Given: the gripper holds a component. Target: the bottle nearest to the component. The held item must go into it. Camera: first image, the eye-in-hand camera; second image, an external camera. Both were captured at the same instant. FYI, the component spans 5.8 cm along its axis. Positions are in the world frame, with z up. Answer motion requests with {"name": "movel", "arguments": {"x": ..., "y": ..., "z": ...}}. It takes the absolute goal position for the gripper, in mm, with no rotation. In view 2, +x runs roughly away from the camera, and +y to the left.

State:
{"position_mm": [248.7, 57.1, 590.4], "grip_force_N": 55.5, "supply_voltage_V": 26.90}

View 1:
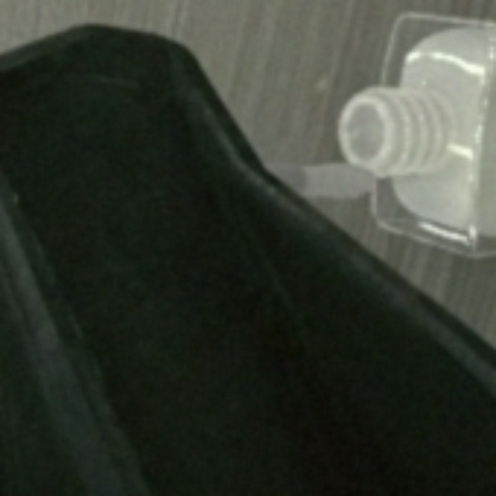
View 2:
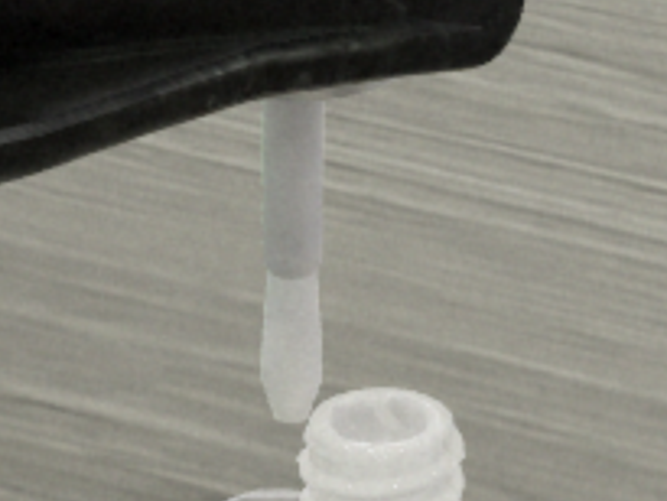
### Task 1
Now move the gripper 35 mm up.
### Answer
{"name": "movel", "arguments": {"x": 248.7, "y": 57.1, "z": 625.4}}
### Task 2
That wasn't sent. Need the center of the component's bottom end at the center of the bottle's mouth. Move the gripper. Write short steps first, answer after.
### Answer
Now at [248.7, 57.1, 590.4]
Move by [2.0, -6.2, -0.8]
x: 248.7 + 2.0 = 250.7
y: 57.1 - 6.2 = 50.9
z: 590.4 - 0.8 = 589.6
Final answer: {"name": "movel", "arguments": {"x": 250.7, "y": 50.9, "z": 589.6}}
